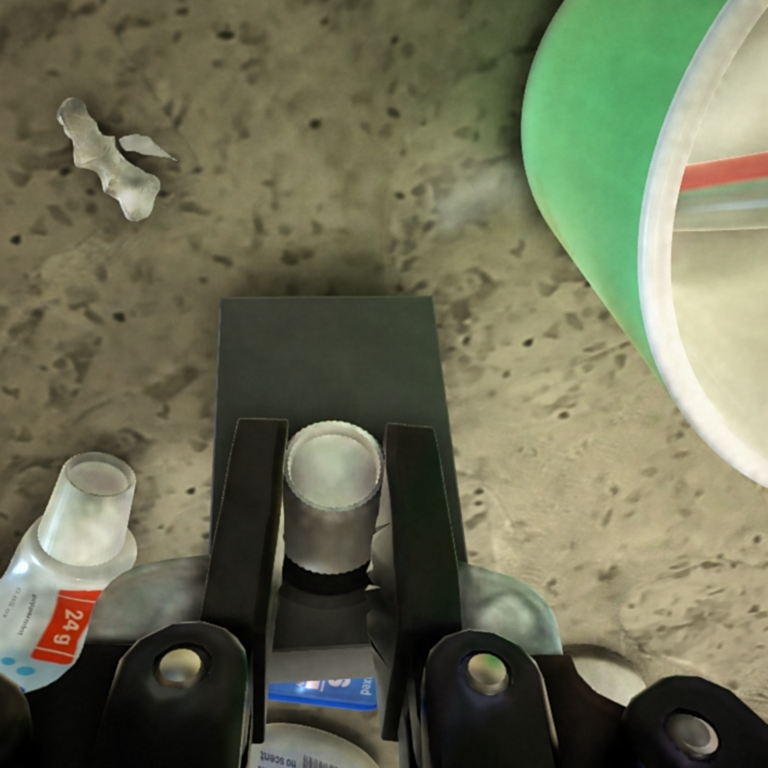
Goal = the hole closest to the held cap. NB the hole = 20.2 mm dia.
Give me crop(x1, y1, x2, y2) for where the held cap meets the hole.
crop(180, 450, 410, 680)
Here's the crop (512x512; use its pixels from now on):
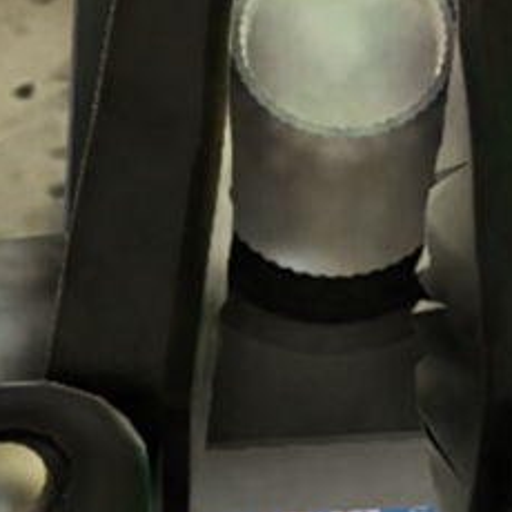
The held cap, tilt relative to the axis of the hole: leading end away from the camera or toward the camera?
toward
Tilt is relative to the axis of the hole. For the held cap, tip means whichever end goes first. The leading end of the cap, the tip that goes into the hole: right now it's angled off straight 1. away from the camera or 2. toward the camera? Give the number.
2
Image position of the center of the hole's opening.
(331, 183)
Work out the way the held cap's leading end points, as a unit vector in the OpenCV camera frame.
[-0.09, 0.59, 0.80]
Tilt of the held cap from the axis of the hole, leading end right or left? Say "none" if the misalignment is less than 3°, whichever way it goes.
none
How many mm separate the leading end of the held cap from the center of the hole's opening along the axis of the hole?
3.1 mm
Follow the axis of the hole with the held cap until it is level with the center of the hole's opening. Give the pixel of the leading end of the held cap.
(333, 179)
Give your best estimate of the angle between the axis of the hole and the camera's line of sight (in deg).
21
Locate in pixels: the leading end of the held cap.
(334, 162)
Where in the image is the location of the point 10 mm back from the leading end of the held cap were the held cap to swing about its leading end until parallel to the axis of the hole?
(338, 103)
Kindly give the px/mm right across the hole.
14.2
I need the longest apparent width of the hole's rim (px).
288
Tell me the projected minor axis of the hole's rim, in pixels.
270
